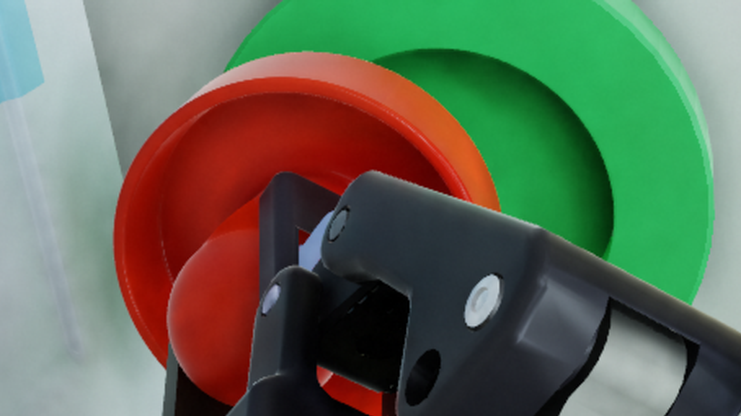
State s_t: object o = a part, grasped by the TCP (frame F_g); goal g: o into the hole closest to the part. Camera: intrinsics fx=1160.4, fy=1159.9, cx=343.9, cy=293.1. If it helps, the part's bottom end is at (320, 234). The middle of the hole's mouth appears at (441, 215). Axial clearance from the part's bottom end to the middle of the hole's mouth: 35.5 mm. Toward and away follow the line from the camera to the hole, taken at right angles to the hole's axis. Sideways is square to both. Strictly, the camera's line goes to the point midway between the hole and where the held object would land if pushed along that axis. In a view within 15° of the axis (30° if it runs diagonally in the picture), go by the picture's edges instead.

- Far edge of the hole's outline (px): (365, 336)
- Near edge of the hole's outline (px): (529, 74)
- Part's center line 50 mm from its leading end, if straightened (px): (236, 352)
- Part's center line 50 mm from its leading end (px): (246, 337)
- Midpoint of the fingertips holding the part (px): (274, 274)
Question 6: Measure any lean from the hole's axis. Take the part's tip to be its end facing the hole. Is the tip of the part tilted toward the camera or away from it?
away
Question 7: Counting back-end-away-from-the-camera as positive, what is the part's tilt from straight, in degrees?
-4 degrees
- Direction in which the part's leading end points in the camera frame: [0.23, -0.39, 0.89]
